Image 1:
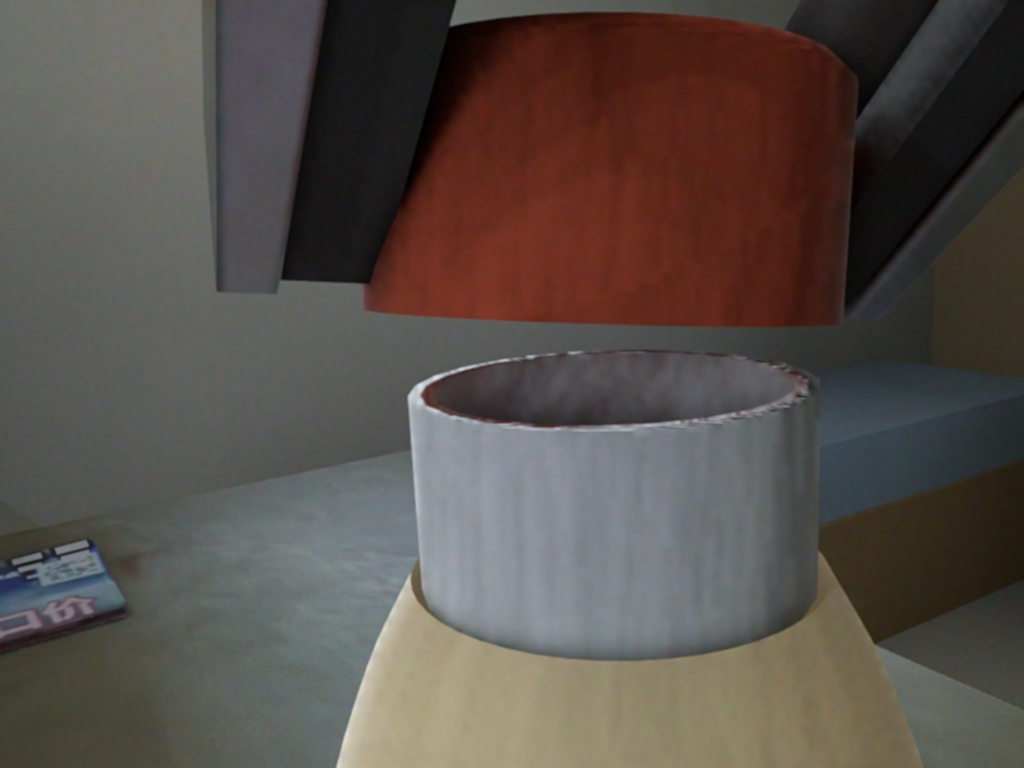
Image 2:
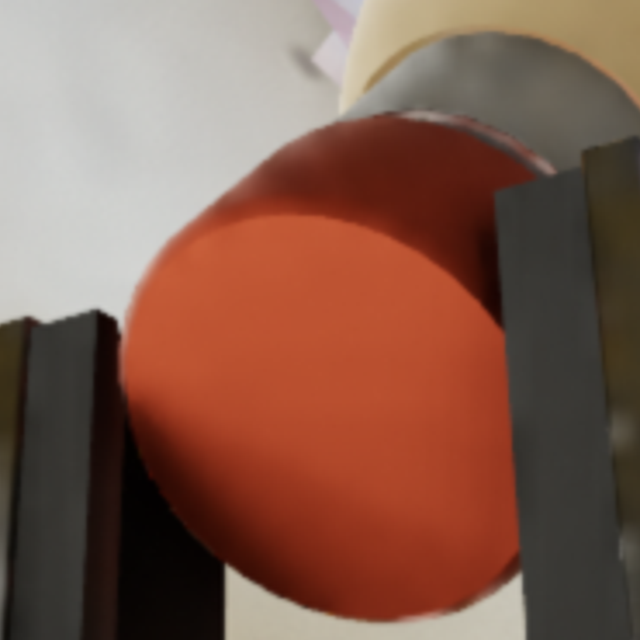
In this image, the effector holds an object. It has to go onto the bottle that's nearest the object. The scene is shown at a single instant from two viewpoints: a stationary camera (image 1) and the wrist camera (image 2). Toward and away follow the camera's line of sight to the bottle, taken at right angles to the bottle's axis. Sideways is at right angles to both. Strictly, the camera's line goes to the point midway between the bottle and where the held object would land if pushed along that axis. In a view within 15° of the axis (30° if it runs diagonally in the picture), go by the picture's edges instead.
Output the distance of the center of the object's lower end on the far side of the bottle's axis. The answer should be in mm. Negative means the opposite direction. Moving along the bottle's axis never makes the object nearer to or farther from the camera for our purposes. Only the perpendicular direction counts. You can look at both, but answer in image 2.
2

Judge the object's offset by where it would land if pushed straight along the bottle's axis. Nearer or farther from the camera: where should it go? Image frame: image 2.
nearer

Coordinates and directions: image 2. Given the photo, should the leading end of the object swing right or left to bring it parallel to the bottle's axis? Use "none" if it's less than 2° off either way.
none

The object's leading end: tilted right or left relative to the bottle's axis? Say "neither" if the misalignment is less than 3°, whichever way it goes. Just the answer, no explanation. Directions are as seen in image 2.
neither

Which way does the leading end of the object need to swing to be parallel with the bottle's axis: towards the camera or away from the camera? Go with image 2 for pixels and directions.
towards

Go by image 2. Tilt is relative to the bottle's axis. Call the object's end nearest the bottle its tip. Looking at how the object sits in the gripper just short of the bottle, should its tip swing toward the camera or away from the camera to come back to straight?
Its tip should swing 6° toward the camera.
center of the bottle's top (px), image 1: (610, 382)
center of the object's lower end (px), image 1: (597, 314)
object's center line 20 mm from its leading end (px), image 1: (605, 75)
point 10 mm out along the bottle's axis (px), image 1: (607, 269)
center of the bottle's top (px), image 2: (443, 276)
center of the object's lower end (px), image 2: (406, 323)
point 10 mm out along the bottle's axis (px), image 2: (401, 327)
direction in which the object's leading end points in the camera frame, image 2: [0.36, -0.37, 0.86]
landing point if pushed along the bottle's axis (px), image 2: (433, 291)
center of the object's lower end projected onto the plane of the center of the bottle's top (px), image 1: (599, 386)
